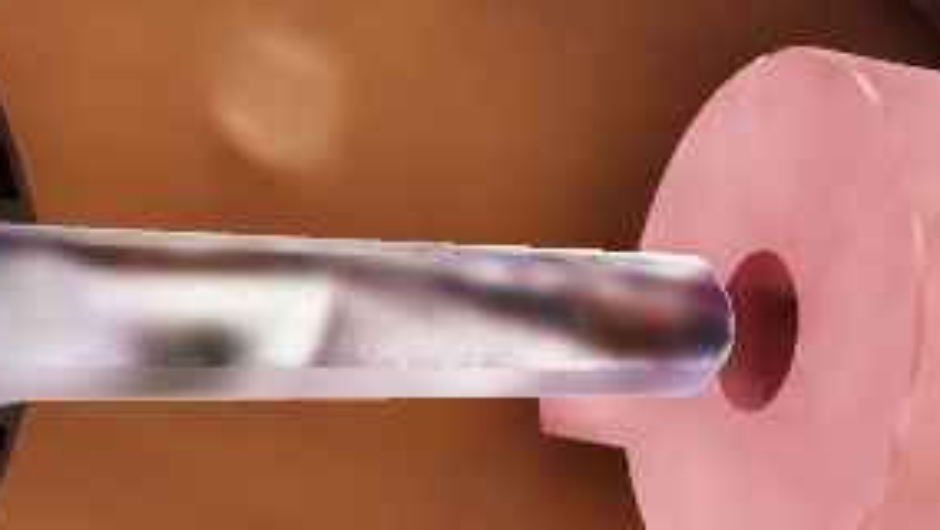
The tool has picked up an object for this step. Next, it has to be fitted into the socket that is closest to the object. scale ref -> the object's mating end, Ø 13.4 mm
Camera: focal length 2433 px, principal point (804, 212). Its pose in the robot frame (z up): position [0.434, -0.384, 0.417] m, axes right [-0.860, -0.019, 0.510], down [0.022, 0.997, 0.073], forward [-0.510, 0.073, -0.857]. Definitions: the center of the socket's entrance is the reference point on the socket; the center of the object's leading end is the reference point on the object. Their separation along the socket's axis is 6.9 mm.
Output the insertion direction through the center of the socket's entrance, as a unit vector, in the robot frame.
[-0.99, 0.15, 0.00]

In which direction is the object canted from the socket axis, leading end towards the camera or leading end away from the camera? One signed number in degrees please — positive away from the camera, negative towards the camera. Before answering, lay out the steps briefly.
If it were straight, the object would be seen about 61° from end-on
It's seen about 60° from end-on
Its rear end leans 61 - 60 = 1° towards the camera, so its leading end points away from the camera
=> 1

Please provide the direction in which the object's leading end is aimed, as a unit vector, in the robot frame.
[-1.00, 0.06, -0.02]

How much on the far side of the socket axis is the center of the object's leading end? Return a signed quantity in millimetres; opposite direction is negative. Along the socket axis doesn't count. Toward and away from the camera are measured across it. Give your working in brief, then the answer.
Leading end at (712, 325), socket at (755, 331)
Gap along the axis ≈ 6.9 mm
Pushed straight in, it lands at (775, 333)
Its miss has a component of 20.4 px towards the camera
Scale that way ≈ 5.31 px/mm
Offset = 20.4 / 5.31 = 3.8 mm
=> -3.8

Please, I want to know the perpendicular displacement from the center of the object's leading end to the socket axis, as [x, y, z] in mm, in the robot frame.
[0.0, 0.2, -3.8]

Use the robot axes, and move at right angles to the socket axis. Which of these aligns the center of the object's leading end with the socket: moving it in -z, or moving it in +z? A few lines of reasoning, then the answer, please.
Move down in the image ≈ 0.0 mm, along [0.15, 0.99, 0.05]
Move away from the camera ≈ 3.8 mm, along [0.01, 0.05, -1.00]
z: 0.0 × 0.05 + 3.8 × -1.0 = -3.8 mm
=> -z

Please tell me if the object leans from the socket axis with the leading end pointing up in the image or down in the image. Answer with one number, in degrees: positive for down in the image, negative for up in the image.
-5

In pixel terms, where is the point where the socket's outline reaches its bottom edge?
(745, 413)

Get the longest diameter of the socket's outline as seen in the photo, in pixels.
164 px

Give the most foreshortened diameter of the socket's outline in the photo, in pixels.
82 px

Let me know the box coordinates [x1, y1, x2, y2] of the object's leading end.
[683, 266, 742, 384]

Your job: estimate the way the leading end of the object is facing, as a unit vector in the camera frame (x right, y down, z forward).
[0.84, 0.04, 0.53]

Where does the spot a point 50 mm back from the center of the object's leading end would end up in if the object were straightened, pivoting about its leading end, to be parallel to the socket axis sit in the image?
(189, 262)
